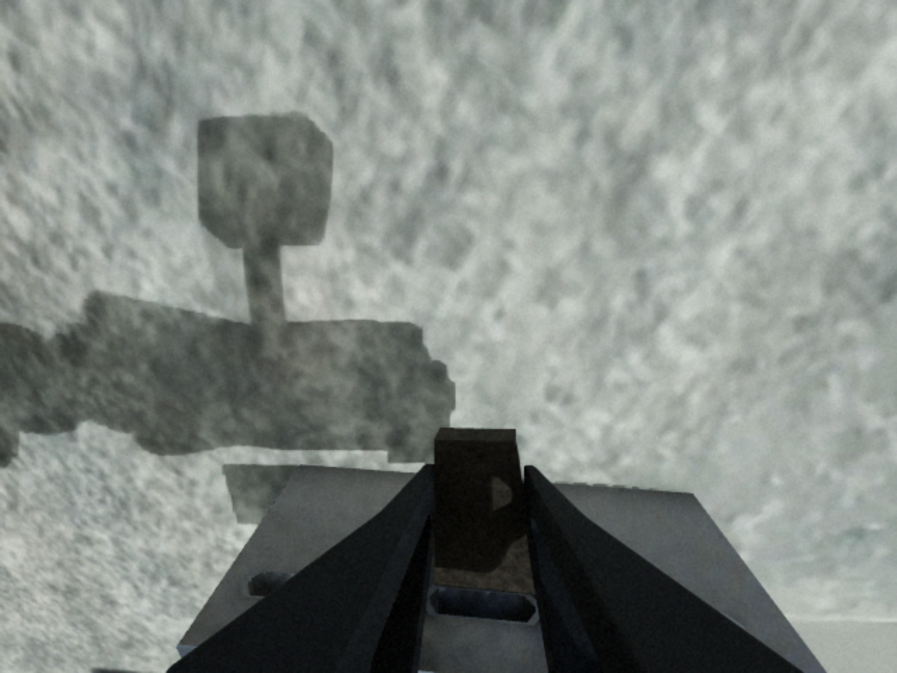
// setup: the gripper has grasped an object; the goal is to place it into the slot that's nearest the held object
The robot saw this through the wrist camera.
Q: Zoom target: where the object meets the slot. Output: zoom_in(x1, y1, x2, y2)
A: zoom_in(360, 403, 630, 673)
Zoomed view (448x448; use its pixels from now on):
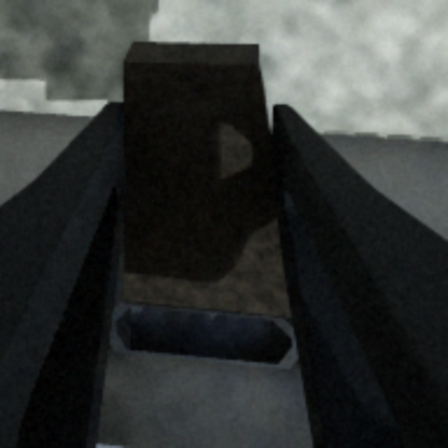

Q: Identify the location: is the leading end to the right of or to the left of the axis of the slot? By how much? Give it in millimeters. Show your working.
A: Leading end at x=206, y=307, slot at x=202, y=334
Gap along the axis ≈ 7.6 mm
Pushed straight in, it lands at x=204, y=331
Its miss has a component of 1.6 px right
Scale that way ≈ 4.94 px/mm
Offset = 1.6 / 4.94 = 0.3 mm
Final answer: right, 0.3 mm

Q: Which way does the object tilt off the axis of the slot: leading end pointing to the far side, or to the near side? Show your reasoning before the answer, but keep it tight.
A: Leading end at x=206, y=307
50 mm back along its center line: x=196, y=83
If it were straight, that would be at x=224, y=113
The difference has a component of 29.8 px to the far side
At about 3.9 px/mm, that's 29.8 / 3.9 = 7.6 mm
Its back end leans asin(7.6 / 50) = 9° that way, so its leading end points to the near side
Final answer: near side

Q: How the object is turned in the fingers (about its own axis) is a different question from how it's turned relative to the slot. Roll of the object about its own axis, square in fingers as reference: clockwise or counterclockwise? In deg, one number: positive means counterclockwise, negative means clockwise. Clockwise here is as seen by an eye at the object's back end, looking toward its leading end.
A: -6

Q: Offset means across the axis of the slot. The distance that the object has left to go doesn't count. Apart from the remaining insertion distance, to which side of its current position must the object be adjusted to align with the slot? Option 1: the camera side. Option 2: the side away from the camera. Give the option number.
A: 1

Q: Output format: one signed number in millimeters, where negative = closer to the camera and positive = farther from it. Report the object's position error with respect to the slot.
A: 0.7

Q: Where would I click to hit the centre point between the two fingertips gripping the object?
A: x=198, y=129

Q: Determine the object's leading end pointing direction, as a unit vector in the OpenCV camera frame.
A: [0.06, 0.98, 0.20]

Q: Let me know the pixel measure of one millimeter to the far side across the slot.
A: 5.2

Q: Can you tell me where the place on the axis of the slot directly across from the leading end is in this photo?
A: x=205, y=310
